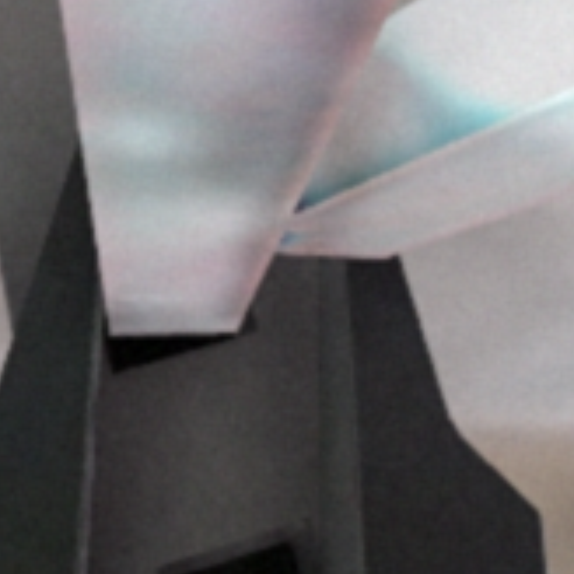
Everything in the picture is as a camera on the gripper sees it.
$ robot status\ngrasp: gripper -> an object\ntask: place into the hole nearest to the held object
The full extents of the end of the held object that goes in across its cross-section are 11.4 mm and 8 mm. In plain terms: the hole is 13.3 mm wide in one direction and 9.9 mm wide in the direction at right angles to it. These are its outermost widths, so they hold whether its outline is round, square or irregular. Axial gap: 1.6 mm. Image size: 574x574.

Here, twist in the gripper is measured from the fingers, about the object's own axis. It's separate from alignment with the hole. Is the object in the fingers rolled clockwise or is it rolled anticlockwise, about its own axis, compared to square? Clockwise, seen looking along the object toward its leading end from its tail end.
Anticlockwise
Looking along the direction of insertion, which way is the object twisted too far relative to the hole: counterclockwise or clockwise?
clockwise
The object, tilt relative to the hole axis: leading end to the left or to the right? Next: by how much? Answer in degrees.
0 deg
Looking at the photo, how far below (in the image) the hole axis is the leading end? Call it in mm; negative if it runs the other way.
-0.5
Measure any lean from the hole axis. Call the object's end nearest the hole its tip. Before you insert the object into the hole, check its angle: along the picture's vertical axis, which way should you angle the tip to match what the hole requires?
Down
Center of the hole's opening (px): (172, 296)
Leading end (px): (173, 285)
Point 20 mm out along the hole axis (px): (174, 233)
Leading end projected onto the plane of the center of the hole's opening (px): (173, 290)
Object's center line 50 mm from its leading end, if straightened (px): (182, 71)
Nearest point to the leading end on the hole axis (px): (172, 292)
